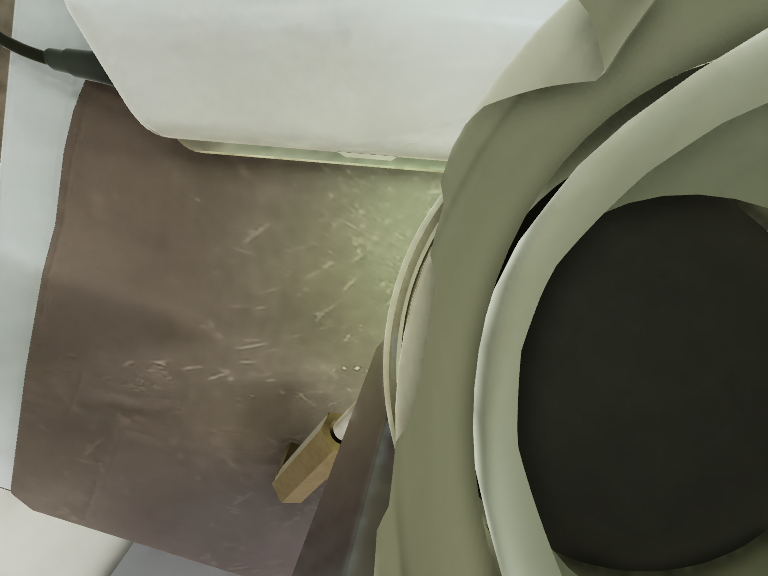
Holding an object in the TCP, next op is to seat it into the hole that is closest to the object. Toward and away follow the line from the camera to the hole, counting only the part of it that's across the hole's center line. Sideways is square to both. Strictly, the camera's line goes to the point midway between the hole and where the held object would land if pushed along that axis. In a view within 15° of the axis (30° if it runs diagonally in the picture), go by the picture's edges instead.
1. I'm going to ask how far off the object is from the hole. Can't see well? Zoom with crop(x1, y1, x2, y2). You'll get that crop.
crop(270, 390, 370, 490)
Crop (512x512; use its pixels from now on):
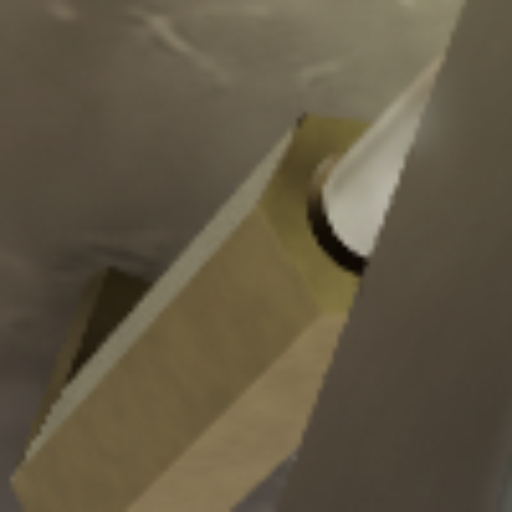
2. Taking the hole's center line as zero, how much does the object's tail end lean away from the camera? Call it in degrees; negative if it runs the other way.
1
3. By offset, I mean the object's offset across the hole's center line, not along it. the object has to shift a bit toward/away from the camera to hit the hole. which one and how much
away, 4.6 mm
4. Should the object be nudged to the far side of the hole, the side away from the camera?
Yes
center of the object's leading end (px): (369, 211)
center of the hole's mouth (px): (367, 214)
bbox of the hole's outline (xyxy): [306, 151, 426, 280]
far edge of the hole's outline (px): (405, 174)
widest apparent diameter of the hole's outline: 137 px
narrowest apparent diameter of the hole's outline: 110 px
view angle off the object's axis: 39°
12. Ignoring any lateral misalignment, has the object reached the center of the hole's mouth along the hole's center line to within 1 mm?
no
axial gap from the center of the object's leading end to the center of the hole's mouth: 0.0064 m
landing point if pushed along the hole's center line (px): (330, 252)
